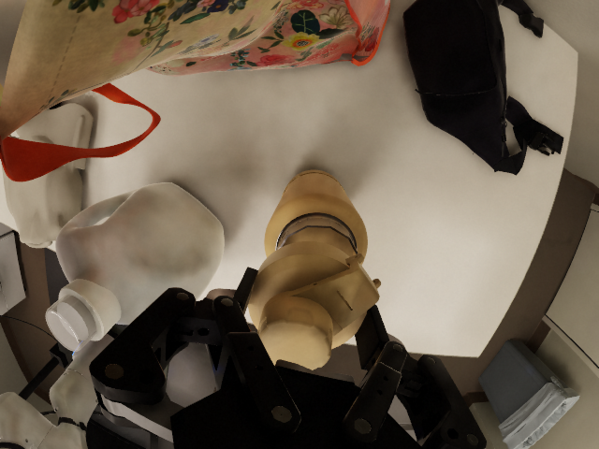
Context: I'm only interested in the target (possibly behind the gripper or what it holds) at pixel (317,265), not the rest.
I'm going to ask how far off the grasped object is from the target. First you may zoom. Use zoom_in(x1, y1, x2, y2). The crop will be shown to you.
zoom_in(200, 160, 400, 360)
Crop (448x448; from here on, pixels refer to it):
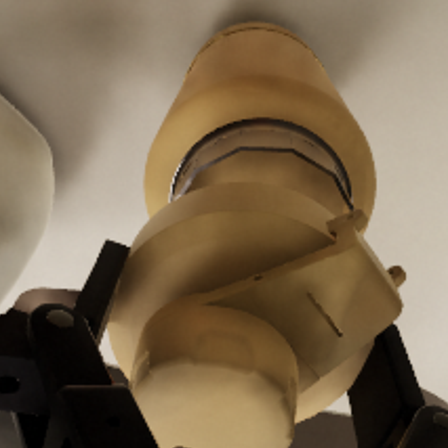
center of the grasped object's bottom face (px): [243, 295]
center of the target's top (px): [262, 236]
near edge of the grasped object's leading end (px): [241, 179]
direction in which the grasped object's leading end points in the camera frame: [0.06, -0.28, 0.96]
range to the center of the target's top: 20.5 cm
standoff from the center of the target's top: 32 mm
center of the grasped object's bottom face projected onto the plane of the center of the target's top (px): [244, 244]
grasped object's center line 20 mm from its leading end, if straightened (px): [242, 335]
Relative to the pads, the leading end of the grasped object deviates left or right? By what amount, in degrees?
1° right
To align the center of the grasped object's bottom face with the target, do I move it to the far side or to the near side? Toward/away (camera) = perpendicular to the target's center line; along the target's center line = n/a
near side
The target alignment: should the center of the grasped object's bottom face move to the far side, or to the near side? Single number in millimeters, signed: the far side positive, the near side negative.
-3
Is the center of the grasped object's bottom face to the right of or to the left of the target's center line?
left
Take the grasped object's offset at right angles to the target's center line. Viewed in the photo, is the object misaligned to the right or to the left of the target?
Left
